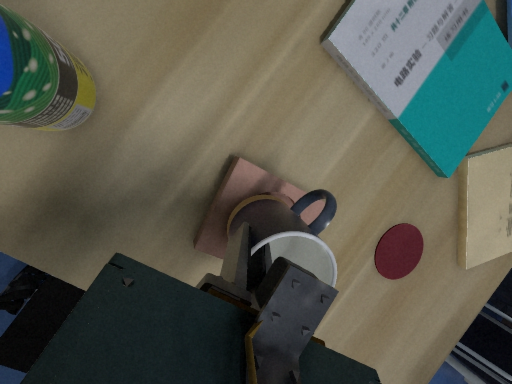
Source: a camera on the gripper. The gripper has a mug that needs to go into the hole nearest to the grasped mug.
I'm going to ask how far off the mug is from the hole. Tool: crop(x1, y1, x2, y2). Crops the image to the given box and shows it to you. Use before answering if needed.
crop(200, 150, 340, 290)
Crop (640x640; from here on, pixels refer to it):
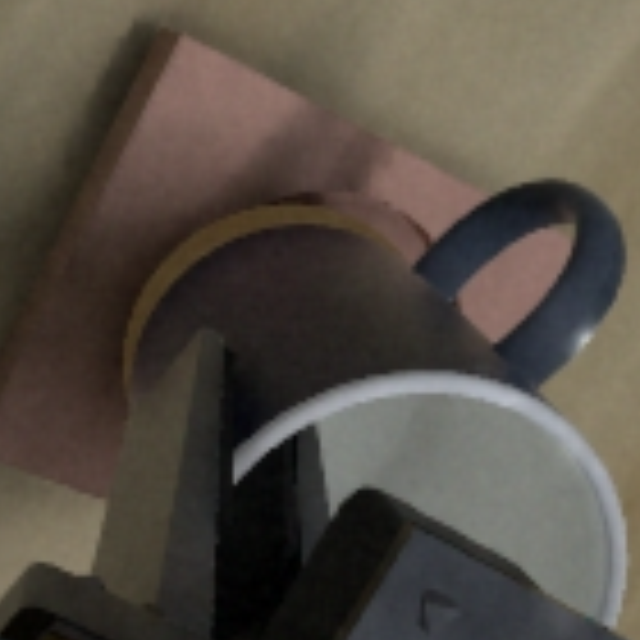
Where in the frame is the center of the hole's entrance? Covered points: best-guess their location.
[319, 342]
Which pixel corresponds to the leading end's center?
[281, 355]
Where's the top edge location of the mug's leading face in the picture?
[284, 203]
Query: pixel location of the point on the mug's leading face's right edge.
[432, 347]
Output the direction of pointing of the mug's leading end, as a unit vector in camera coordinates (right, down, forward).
[-0.17, -0.25, 0.95]
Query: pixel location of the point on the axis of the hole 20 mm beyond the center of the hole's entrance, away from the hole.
[347, 368]
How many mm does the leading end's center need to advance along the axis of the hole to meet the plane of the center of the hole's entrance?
Unclear at this size: roughly 0 to 23 mm. A closer look would help.
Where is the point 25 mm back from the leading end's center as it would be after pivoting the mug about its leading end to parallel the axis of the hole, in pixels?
[314, 391]
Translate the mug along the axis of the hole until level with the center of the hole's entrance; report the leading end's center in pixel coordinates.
[273, 347]
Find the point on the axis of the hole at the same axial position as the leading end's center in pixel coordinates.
[328, 350]
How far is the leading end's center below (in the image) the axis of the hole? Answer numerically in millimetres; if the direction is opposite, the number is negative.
+0.1
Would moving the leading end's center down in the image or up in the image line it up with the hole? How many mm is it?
0.1 mm up
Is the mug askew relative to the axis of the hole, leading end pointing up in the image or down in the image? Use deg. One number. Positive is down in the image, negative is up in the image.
-4
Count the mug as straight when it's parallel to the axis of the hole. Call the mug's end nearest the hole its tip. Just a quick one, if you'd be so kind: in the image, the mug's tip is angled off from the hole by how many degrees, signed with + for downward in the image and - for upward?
-4°
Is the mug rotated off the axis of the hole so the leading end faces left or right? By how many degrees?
6° right
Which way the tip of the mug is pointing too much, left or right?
It points too much to the right.
